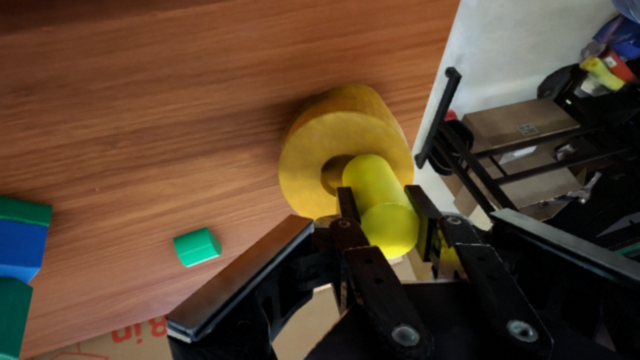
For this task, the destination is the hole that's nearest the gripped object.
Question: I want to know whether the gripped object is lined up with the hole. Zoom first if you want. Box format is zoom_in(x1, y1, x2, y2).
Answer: zoom_in(290, 110, 440, 260)
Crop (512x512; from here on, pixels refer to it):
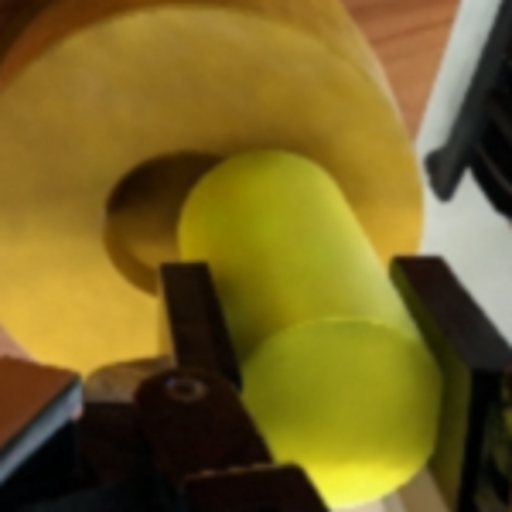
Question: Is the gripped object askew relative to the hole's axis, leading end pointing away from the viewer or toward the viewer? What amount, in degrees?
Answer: Away, 4 deg
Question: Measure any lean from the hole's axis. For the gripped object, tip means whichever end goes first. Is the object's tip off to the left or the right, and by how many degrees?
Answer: The left, 5°
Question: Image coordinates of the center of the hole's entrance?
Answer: (187, 229)
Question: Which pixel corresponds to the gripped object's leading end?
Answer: (262, 228)
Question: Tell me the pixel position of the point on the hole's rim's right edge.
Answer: (275, 225)
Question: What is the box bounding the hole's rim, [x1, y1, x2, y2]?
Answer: [101, 150, 274, 302]
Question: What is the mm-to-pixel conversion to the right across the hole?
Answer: 5.6
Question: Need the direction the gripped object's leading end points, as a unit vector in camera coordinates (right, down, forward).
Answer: [-0.02, -0.43, 0.90]
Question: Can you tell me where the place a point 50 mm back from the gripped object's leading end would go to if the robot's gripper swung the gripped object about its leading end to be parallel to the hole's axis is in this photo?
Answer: (281, 403)
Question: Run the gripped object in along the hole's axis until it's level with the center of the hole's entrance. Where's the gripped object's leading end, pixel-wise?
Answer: (262, 223)
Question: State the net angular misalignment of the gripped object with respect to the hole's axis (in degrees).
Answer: 6 deg
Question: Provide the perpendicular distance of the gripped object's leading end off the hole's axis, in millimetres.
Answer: 13.3 mm
